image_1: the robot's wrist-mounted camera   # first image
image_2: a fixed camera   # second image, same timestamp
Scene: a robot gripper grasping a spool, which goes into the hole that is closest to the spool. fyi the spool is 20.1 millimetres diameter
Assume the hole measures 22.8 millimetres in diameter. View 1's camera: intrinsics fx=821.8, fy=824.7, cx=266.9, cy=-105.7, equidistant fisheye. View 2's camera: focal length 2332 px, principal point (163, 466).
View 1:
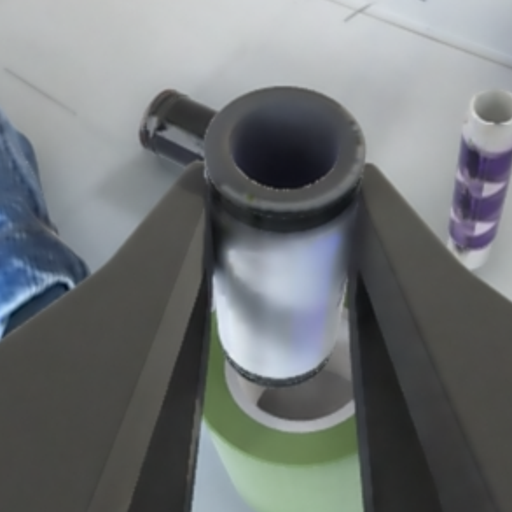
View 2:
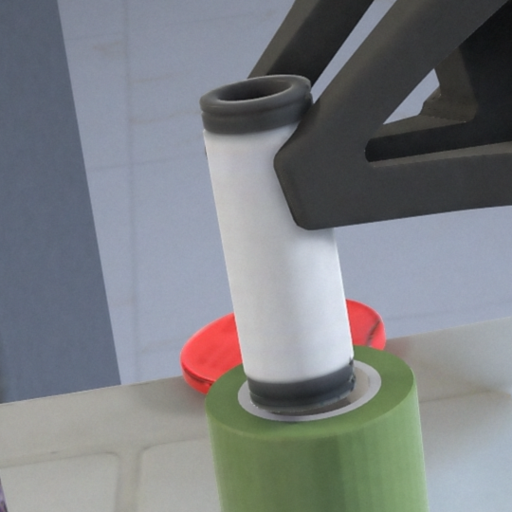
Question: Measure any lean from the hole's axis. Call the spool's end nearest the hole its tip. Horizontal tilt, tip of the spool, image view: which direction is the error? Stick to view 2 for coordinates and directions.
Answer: Right
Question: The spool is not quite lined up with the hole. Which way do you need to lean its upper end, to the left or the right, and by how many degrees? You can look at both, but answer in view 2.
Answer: To the right, 1.9°
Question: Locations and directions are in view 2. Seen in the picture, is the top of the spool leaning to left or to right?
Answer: left
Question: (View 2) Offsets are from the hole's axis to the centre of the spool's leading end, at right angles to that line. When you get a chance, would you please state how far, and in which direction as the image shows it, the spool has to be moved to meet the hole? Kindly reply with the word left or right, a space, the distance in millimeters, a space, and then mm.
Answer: right 1.1 mm
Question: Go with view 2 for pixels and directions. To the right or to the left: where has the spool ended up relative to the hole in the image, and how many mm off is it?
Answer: To the left, 1.1 mm
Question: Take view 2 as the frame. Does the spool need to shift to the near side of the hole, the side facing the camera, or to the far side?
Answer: far
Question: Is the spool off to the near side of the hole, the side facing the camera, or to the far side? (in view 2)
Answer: near
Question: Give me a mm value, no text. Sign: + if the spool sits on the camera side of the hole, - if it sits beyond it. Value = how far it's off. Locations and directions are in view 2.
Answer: 5.5
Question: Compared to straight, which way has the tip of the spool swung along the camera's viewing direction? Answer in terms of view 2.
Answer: Toward the camera
